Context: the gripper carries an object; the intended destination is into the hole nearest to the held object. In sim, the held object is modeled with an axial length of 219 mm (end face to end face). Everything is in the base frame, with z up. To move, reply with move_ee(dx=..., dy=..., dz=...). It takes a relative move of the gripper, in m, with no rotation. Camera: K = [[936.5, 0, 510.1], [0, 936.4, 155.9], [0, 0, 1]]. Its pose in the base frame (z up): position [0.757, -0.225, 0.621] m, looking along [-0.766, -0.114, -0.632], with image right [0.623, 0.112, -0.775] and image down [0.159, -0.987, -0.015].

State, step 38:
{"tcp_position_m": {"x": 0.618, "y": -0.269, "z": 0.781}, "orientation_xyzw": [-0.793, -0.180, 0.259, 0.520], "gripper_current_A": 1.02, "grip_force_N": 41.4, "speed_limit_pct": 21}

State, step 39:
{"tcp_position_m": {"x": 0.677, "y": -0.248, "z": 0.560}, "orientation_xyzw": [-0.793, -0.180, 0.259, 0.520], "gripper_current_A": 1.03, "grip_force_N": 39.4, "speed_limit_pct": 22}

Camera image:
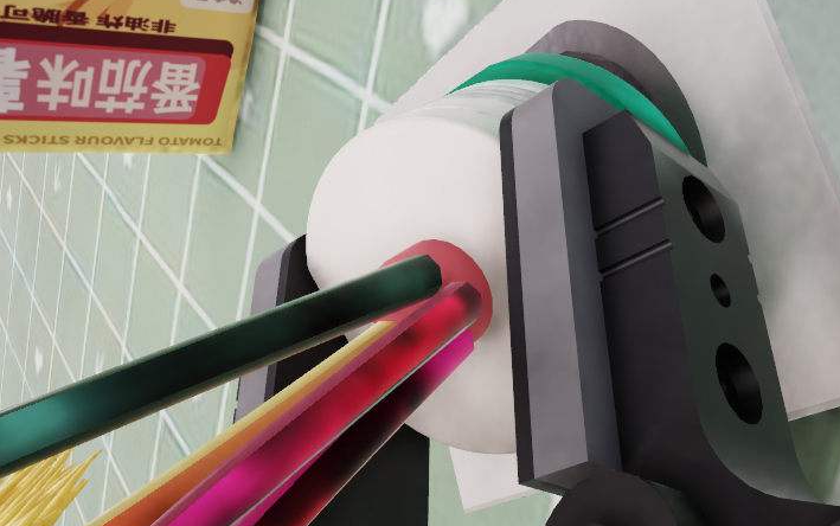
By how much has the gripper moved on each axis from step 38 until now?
{"x": 0.059, "y": 0.021, "z": -0.221}
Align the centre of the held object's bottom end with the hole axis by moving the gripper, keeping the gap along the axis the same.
move_ee(dx=-0.008, dy=0.000, dz=0.000)
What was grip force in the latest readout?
39.4 N
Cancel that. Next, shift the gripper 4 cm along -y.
move_ee(dx=0.000, dy=-0.040, dz=0.000)
